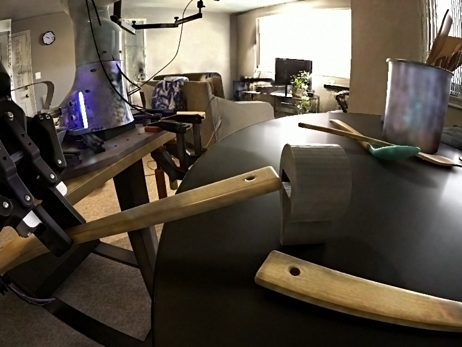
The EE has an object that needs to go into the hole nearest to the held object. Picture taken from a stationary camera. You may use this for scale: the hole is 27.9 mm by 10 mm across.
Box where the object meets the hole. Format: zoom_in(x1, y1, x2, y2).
zoom_in(130, 40, 340, 250)
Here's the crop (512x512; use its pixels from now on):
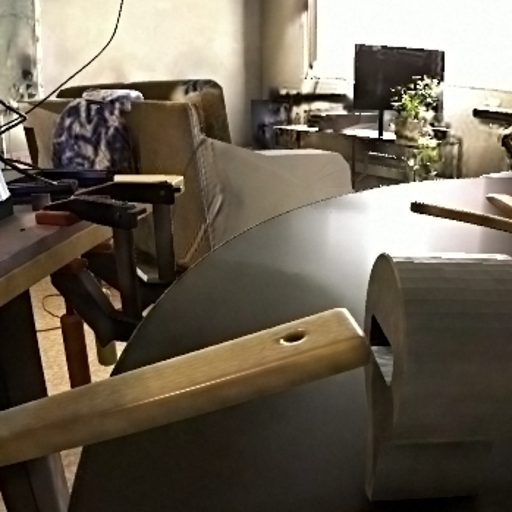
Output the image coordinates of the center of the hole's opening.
(380, 347)
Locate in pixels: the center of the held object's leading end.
(360, 332)
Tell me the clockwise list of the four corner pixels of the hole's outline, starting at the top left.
(371, 309), (394, 351), (390, 391), (369, 344)
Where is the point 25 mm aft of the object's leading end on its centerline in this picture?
(264, 362)
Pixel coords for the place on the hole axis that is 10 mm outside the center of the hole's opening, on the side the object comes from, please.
(340, 348)
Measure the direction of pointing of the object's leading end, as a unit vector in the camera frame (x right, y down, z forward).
[0.95, -0.30, -0.03]
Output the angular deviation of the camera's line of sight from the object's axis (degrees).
81
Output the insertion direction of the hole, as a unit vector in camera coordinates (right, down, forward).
[1.00, 0.00, -0.02]
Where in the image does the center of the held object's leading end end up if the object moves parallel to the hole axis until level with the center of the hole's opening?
(379, 332)
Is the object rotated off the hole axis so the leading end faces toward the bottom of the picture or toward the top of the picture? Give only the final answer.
Up
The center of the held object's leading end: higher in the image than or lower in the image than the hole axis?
Higher
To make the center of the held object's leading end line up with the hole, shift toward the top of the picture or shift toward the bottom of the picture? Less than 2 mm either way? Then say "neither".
Down
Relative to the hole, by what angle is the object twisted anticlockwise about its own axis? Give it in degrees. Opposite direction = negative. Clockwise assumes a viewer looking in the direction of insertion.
0
